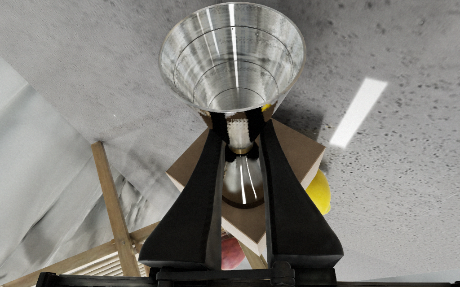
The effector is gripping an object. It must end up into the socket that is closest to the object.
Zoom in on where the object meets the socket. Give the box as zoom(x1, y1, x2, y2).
zoom(110, 0, 380, 270)
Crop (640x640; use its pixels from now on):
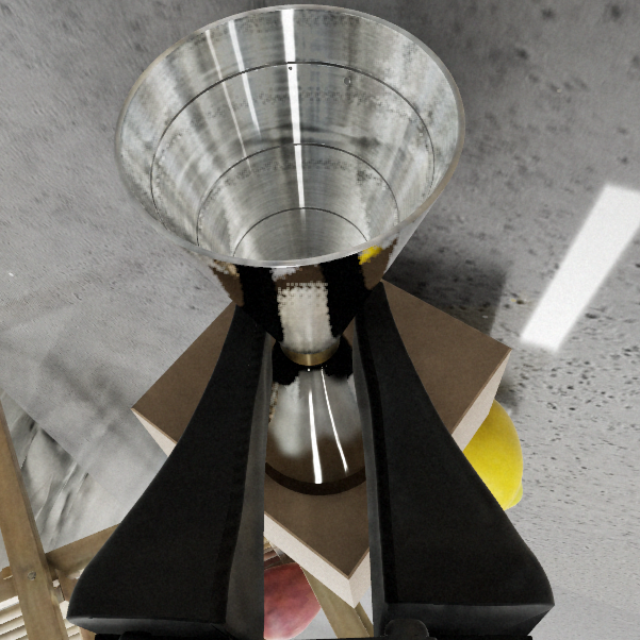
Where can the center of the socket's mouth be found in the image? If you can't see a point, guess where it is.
(320,423)
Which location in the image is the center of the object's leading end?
(317,412)
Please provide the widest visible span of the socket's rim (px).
147 px
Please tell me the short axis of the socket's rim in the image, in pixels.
135 px
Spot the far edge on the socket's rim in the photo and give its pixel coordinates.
(308,360)
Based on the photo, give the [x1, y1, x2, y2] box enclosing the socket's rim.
[248, 359, 394, 495]
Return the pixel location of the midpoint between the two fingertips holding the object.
(310,304)
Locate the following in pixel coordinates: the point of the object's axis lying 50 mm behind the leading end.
(309,334)
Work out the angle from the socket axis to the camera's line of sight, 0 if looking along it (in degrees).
24°
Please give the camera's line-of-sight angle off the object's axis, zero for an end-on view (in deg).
20°
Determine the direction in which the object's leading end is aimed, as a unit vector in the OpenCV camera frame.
[0.09, 0.45, 0.89]
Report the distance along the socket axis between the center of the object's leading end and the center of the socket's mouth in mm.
3.0 mm
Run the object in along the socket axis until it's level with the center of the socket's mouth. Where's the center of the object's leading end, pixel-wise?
(318,416)
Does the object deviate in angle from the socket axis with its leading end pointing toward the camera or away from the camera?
Away
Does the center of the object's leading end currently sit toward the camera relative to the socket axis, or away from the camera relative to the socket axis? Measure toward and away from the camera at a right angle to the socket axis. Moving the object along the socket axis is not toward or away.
Away
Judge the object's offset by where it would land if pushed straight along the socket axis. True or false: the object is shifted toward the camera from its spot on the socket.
False
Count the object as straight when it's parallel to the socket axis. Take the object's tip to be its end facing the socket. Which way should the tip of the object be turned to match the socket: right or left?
Right
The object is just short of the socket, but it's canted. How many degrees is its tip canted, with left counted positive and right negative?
+2°
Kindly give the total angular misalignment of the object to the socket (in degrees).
5°
